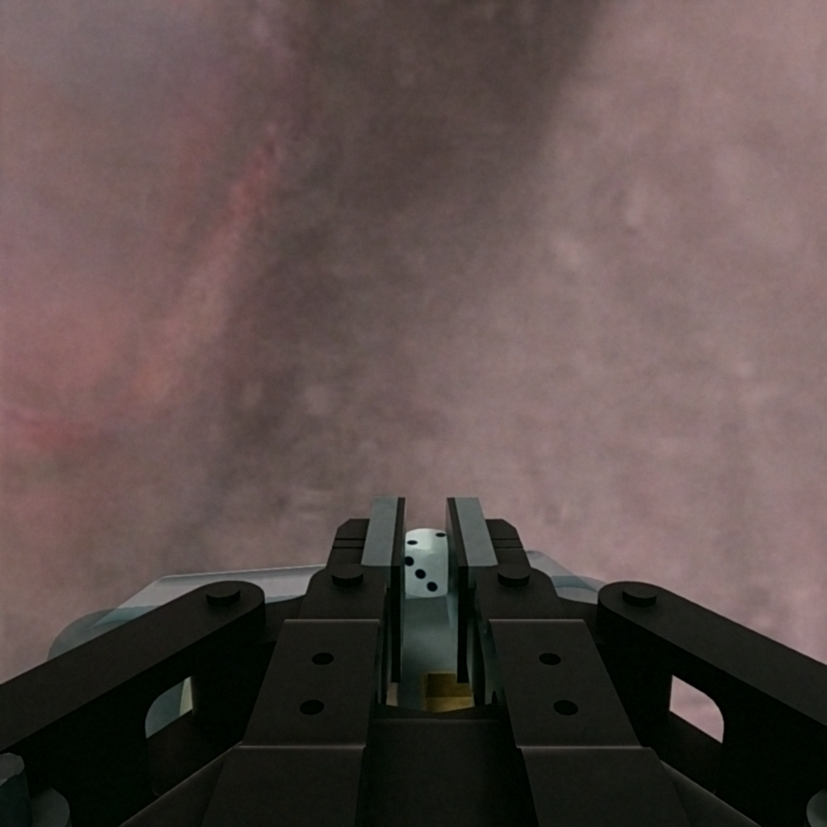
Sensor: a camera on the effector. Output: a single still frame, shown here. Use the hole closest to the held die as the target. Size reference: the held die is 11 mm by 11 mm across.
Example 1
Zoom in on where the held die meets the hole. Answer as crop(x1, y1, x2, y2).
crop(360, 510, 630, 780)
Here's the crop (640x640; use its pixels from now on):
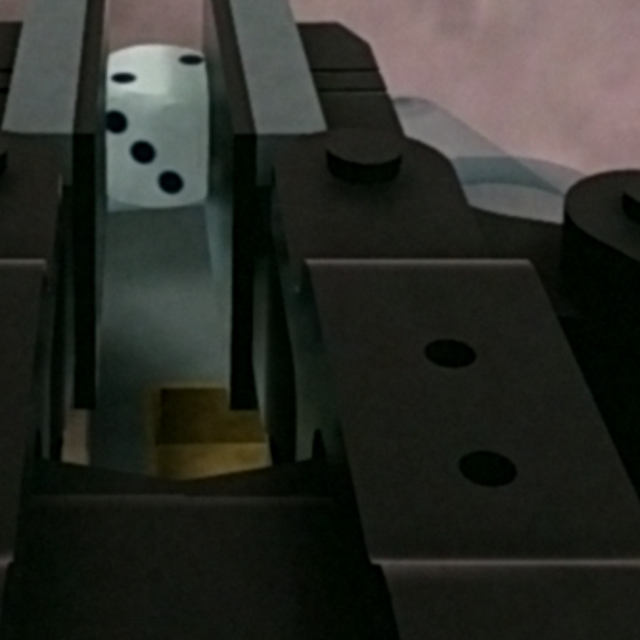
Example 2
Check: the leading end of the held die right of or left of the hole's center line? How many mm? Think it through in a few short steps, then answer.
Leading end at [157, 178], hole at [242, 441]
Gap along the axis ≈ 27.8 mm
Pushed straight in, it lands at [153, 439]
Its miss has a component of 88.5 px left
Scale that way ≈ 10.48 px/mm
Offset = 88.5 / 10.48 = 8.4 mm
Final answer: 8.4 mm left
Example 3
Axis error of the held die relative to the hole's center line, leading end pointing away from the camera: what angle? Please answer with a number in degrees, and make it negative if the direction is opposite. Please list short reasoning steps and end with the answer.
Leading end at [157, 178]
10 mm back along its center line: [157, 78]
If it were straight, that would be at [158, 79]
The difference has a component of 0.4 px away from the camera
At about 4.93 px/mm, that's 0.4 / 4.93 = 0.1 mm
Its back end leans asin(0.1 / 10) = 1° that way, so its leading end points toward the camera
Final answer: -1
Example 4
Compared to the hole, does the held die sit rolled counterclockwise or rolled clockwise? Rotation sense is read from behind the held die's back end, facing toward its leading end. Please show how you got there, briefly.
Across its leading end, its midline runs from [99, 171] to [216, 186]
Matched to the hole, that would run from [97, 179] to [217, 177]
So it's rolled about 16° clockwise
Final answer: Clockwise
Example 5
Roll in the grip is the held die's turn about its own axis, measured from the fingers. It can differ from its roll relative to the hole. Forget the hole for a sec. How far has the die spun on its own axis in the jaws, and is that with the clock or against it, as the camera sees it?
14 degrees with the clock
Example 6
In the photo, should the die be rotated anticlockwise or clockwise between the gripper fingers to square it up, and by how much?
It should be rotated 14° anticlockwise between the fingers.
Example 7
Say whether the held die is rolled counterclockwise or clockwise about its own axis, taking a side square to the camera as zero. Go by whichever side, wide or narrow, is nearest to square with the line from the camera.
Clockwise
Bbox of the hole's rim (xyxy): [151, 386, 342, 501]
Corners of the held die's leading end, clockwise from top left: [114, 144], [228, 158], [203, 216], [83, 200]
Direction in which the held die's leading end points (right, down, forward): [0.00, 0.96, 0.27]
